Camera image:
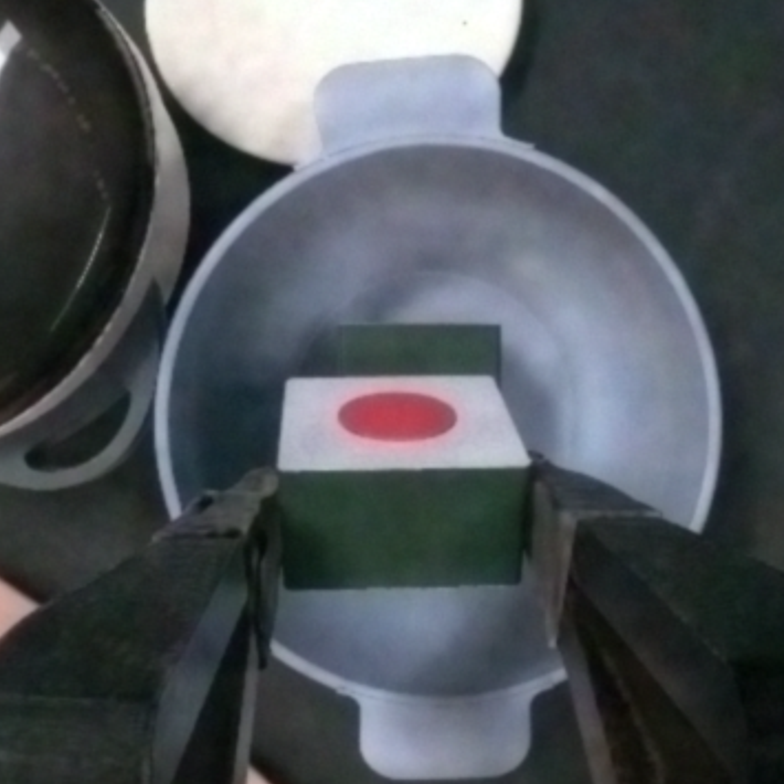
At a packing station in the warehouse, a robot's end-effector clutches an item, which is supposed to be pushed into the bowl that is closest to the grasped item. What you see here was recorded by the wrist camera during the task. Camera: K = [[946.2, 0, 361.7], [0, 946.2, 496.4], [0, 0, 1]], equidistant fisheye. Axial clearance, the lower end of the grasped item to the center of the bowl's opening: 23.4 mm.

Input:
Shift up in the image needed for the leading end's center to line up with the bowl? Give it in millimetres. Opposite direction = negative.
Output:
0
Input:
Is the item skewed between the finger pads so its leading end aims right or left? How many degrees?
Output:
1° left
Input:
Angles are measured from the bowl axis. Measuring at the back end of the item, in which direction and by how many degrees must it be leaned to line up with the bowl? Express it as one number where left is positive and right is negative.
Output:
+4°
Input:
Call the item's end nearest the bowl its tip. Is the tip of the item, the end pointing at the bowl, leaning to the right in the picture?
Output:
No
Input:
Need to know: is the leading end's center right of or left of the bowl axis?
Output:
left
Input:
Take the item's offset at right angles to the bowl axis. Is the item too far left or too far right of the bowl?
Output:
left
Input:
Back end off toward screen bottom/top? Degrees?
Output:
Toward screen bottom, 21°
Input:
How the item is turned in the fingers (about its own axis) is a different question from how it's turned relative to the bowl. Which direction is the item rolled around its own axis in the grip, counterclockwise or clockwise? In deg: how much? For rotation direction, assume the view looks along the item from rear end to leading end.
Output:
0°
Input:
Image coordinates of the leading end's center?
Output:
(389, 429)
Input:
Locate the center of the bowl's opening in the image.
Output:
(443, 424)
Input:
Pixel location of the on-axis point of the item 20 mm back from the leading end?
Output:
(396, 481)
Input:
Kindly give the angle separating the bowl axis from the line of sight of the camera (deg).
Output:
4
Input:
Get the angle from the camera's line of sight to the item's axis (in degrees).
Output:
24
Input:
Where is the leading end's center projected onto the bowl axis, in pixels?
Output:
(449, 430)
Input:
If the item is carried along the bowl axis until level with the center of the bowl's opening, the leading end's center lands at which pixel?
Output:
(391, 423)
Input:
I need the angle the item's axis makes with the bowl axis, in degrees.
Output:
21
